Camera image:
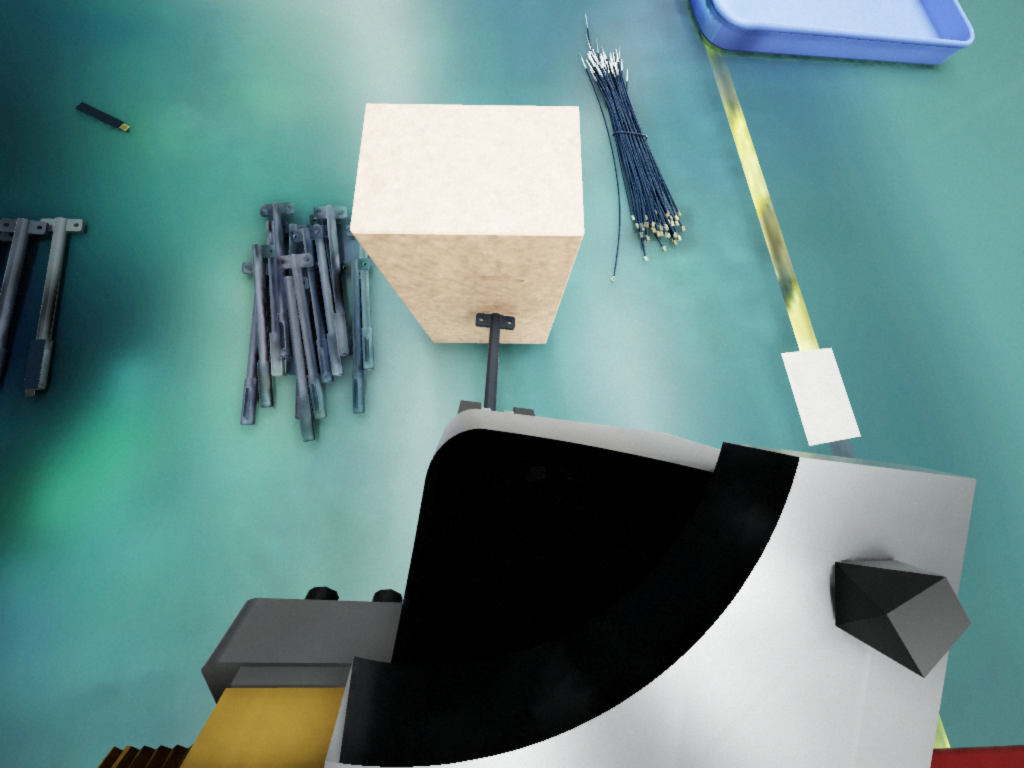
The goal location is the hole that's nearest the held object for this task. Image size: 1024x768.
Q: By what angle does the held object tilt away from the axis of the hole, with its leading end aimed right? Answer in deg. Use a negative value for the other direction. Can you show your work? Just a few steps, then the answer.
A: Leading end at (495, 315)
30 mm back along its center line: (492, 368)
If it were straight, that would be at (494, 377)
The difference has a component of 2.1 px left
At about 2.31 px/mm, that's 2.1 / 2.31 = 0.9 mm
Its rear end leans asin(0.9 / 30) = 2° that way, so its leading end points right
Answer: 2

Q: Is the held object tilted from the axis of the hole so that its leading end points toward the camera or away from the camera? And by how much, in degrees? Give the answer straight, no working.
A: Away, 19°

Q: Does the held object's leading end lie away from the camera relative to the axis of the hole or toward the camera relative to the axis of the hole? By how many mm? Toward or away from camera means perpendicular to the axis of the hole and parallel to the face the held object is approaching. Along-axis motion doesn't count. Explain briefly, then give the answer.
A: Leading end at (495, 315), hole at (501, 312)
Gap along the axis ≈ 2.2 mm
Pushed straight in, it lands at (495, 310)
Its miss has a component of 1.8 px toward the camera
Scale that way ≈ 0.91 px/mm
Offset = 1.8 / 0.91 = 2.0 mm
Answer: Toward, 2.0 mm

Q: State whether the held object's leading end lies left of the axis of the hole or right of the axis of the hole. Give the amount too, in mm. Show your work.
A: Leading end at (495, 315), hole at (501, 312)
Gap along the axis ≈ 2.2 mm
Pushed straight in, it lands at (495, 310)
Its miss has a component of 5.2 px left
Scale that way ≈ 2.12 px/mm
Offset = 5.2 / 2.12 = 2.5 mm
Answer: Left, 2.5 mm

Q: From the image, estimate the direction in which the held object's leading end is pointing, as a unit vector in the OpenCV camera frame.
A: [0.02, -0.86, 0.51]
